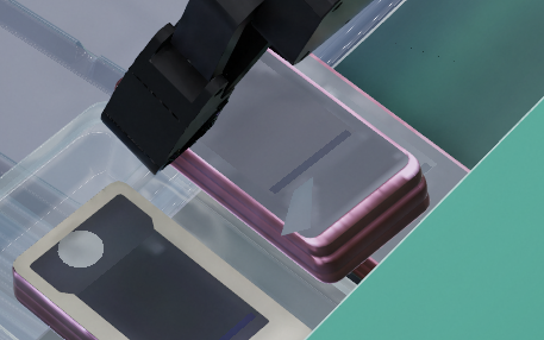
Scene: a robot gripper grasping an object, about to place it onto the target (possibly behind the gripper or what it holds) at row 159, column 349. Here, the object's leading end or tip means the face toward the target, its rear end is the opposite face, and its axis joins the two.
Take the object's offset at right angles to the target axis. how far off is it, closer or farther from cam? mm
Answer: closer, 3.2 mm
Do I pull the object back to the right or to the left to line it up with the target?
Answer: right
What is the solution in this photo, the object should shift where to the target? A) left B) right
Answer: B
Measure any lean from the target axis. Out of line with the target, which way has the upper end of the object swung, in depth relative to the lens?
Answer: Away from the lens
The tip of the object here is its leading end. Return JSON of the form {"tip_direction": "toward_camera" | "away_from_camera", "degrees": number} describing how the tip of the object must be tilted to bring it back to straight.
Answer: {"tip_direction": "away_from_camera", "degrees": 2}
